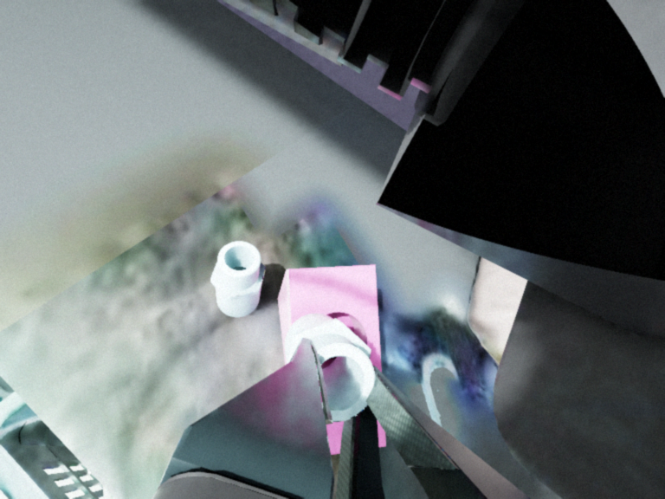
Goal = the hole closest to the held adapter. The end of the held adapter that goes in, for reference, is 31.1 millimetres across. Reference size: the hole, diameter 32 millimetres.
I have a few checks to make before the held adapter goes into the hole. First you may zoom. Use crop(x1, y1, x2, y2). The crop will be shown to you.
crop(230, 230, 420, 420)
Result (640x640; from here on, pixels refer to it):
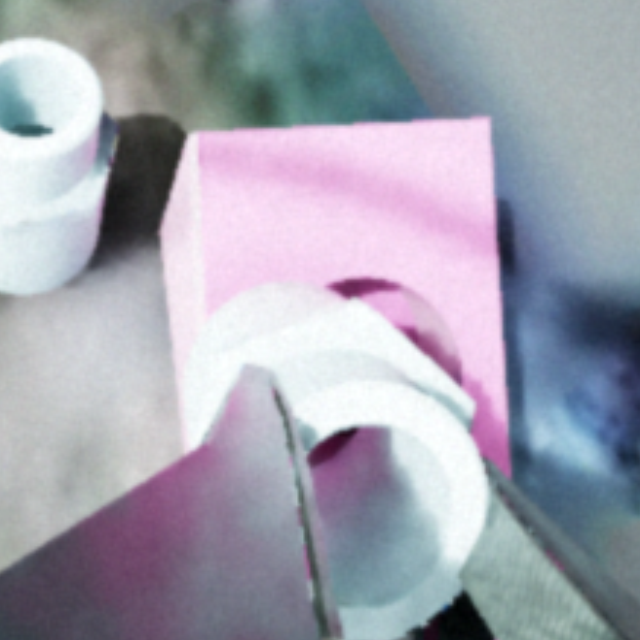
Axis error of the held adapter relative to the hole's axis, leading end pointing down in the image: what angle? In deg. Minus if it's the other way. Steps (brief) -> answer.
Leading end at (286, 384)
50 mm back along its center line: (347, 481)
If it were straight, that would be at (344, 485)
The difference has a component of 4.0 px up in the image
At about 9.61 px/mm, that's 4.0 / 9.61 = 0.4 mm
Its back end leans asin(0.4 / 50) = 0° that way
So: 0
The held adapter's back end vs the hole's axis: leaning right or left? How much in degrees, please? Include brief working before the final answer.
Leading end at (286, 384)
50 mm back along its center line: (347, 481)
If it were straight, that would be at (344, 485)
The difference has a component of 2.9 px right
At about 9.28 px/mm, that's 2.9 / 9.28 = 0.3 mm
Its back end leans asin(0.3 / 50) = 0° that way
So: 0°
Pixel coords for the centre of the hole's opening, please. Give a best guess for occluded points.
(362, 381)
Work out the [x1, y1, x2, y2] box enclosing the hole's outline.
[259, 278, 461, 487]
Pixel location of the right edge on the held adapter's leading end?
(387, 380)
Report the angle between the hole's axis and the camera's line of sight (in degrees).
16
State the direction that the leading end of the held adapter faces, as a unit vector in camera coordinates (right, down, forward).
[-0.18, 0.08, 0.98]
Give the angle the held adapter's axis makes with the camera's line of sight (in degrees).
14
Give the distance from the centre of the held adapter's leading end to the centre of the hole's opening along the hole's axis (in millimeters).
1.7
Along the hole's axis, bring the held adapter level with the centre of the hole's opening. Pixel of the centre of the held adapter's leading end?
(285, 381)
